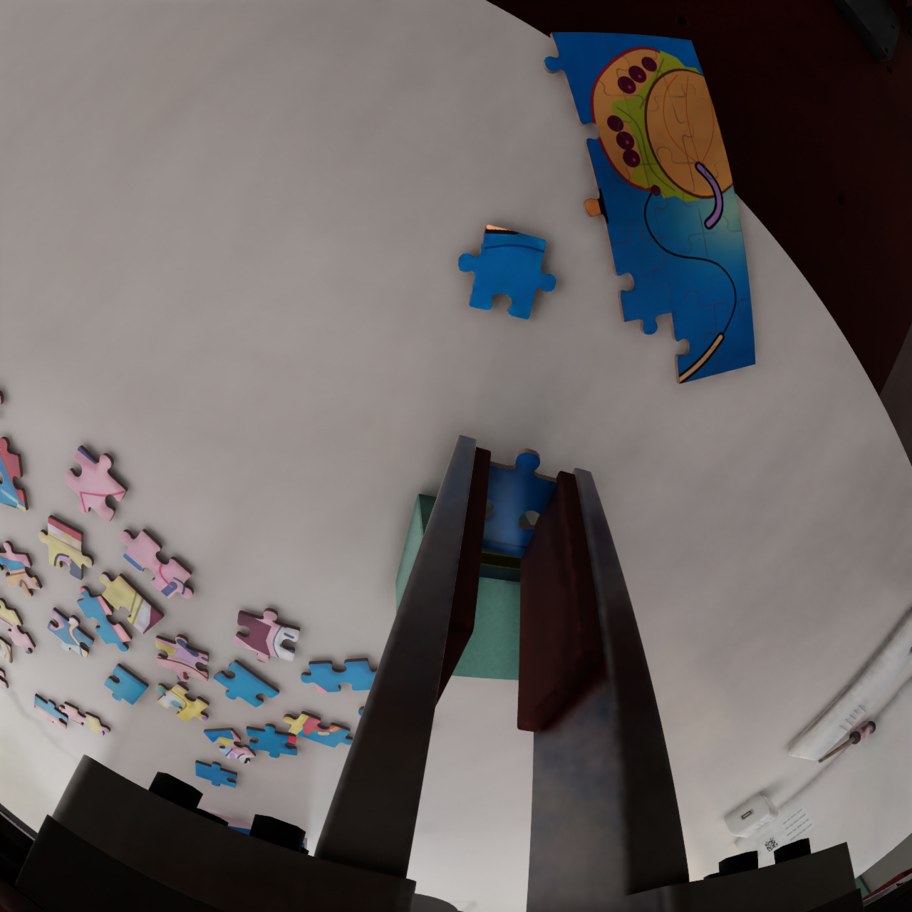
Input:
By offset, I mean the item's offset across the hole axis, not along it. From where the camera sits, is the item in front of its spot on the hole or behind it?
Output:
in front
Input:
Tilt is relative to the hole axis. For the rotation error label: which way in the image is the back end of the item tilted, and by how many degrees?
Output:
Right, 2.7°
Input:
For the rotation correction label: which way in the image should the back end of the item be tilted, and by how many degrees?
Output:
Left, 2.7°
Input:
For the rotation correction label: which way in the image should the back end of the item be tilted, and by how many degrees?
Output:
Left, 2.7°
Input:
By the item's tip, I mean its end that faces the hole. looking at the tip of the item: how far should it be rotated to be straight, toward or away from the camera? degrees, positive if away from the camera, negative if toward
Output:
-13.6°
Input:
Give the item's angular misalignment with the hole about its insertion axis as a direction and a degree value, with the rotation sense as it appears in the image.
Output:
clockwise 8.9 deg
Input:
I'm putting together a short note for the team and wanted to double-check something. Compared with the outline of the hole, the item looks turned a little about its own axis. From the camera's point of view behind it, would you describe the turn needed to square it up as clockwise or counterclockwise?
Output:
Counterclockwise
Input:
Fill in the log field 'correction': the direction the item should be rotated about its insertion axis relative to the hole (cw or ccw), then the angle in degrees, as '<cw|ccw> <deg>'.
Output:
ccw 8.9
